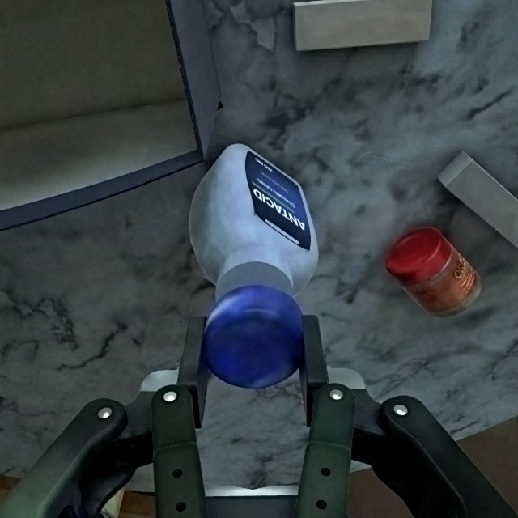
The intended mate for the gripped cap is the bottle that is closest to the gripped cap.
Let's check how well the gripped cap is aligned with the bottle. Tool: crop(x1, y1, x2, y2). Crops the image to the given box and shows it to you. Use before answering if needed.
crop(140, 150, 380, 390)
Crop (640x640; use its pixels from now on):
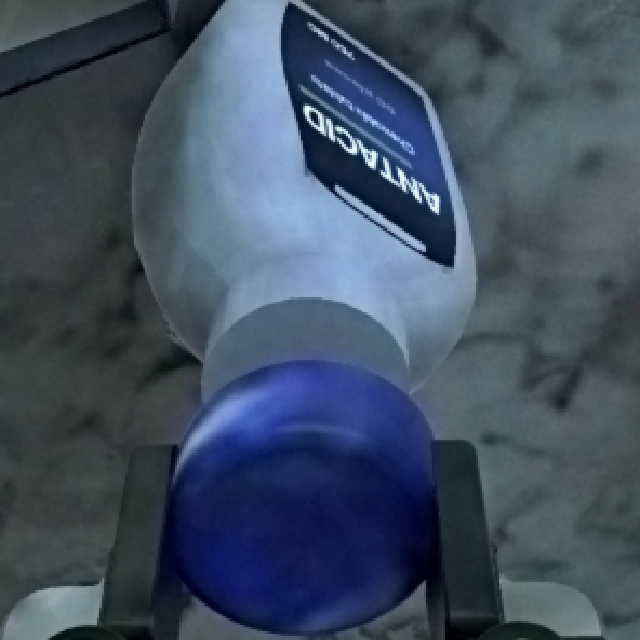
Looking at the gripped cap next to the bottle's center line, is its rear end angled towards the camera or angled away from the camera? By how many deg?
away, 1 degree
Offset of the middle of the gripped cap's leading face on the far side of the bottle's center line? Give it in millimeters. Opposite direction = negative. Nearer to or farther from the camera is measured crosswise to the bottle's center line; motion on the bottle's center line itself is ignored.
-9.3
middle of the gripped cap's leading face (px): (307, 467)
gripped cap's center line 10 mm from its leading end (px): (307, 511)
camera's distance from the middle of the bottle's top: 23.2 cm
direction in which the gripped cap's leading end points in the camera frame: [-0.01, -0.52, 0.85]
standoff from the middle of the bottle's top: 33.3 mm
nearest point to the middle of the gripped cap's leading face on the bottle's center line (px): (308, 515)
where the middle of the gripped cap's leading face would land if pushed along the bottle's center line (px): (305, 343)
